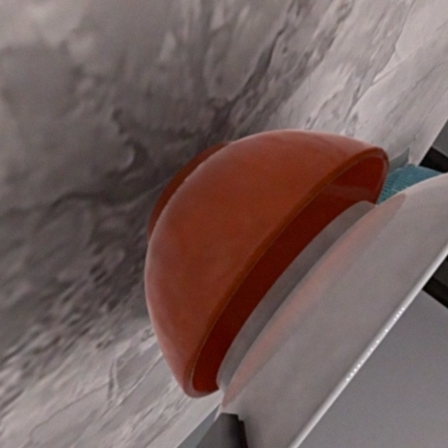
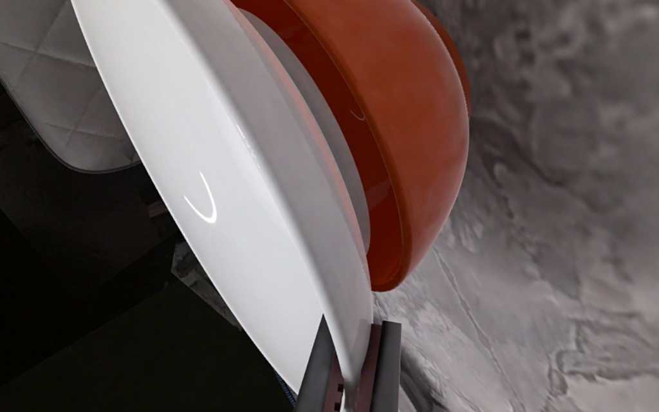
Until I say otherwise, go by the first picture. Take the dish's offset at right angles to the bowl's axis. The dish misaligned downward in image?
Yes

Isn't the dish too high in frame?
No

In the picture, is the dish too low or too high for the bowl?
It's too low in the picture.

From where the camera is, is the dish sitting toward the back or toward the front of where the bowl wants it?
front

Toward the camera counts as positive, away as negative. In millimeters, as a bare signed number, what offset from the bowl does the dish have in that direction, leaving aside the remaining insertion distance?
0.9
